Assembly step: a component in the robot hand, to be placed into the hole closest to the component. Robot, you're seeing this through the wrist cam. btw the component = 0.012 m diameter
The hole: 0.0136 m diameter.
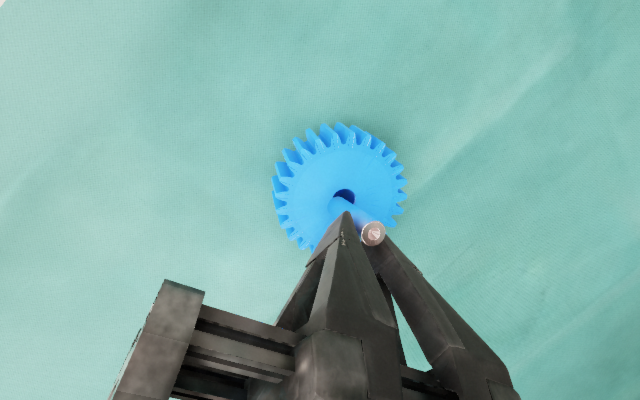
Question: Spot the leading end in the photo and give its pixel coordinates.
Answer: (336, 206)

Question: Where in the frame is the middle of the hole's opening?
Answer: (343, 200)

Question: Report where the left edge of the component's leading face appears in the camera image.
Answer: (326, 207)

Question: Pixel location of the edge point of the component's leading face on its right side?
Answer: (346, 205)

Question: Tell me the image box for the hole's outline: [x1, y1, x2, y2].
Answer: [332, 189, 354, 210]

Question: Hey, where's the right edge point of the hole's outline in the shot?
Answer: (355, 199)

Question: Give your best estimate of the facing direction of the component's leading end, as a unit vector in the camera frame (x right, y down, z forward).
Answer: [-0.28, -0.23, 0.93]

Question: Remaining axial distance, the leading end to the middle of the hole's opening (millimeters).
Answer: 6 mm

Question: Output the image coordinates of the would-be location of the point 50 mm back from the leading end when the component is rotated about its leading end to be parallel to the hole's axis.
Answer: (364, 250)

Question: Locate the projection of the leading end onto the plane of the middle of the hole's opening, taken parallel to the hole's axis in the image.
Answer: (334, 202)

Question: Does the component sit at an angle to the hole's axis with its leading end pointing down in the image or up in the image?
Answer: down

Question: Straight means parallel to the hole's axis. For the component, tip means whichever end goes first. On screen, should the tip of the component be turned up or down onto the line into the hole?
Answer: up

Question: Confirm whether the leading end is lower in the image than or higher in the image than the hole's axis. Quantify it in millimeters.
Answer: lower, 1 mm
